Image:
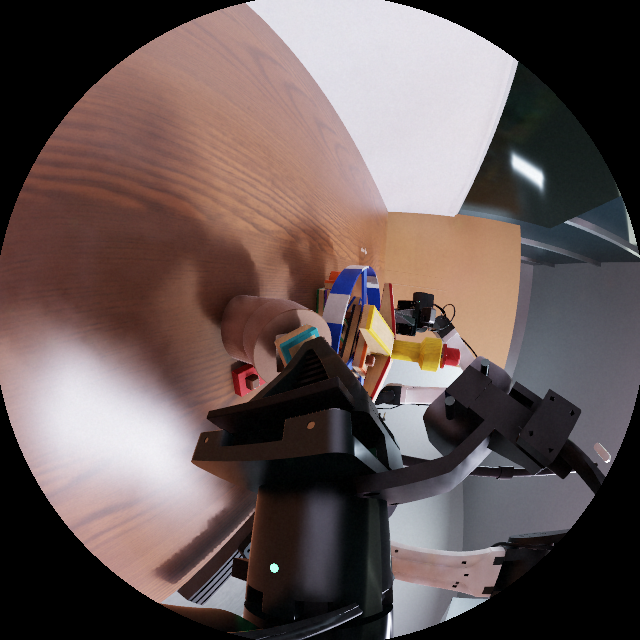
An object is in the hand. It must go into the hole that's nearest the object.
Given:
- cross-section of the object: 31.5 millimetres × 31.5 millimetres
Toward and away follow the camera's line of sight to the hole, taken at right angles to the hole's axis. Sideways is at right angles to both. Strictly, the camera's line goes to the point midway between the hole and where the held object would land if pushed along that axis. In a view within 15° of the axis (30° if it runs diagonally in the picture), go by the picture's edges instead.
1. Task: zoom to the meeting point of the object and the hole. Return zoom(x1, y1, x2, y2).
zoom(240, 280, 340, 380)
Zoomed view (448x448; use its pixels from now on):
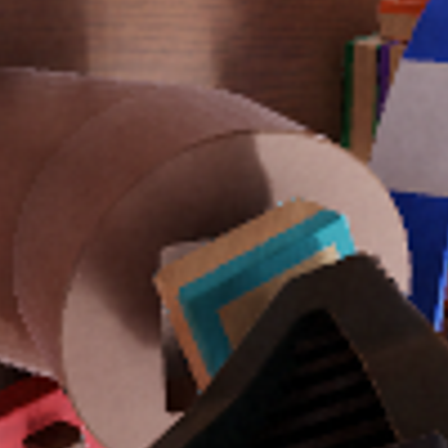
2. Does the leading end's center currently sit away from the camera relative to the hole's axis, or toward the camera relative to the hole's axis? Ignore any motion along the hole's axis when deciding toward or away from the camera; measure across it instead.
Toward
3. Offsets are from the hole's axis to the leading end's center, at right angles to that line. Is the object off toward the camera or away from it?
toward
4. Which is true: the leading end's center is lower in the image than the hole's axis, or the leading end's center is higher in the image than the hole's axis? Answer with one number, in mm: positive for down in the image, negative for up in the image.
-2.6
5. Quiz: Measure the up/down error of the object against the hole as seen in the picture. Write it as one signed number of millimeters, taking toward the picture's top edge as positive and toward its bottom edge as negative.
+2.6 mm
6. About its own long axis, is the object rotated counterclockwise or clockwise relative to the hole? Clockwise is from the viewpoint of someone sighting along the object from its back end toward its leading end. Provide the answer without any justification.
Counterclockwise
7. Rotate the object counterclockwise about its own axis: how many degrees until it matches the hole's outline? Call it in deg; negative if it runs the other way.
-18
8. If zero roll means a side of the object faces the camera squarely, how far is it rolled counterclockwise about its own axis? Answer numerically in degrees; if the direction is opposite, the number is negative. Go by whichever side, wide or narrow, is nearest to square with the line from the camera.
-32
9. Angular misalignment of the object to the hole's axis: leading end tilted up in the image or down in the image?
Down
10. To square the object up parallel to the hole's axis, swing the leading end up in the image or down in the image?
Up
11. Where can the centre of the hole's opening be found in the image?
[247, 319]
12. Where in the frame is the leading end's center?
[253, 305]
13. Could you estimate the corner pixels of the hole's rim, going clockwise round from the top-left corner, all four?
[159, 247], [331, 220], [324, 380], [165, 416]
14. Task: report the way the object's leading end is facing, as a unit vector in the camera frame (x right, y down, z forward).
[-0.55, -0.20, 0.81]
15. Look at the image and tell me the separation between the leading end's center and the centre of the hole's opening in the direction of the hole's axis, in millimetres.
8.2
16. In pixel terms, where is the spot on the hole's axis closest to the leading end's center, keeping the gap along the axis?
[266, 336]
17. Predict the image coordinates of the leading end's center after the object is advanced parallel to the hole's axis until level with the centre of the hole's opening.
[234, 288]
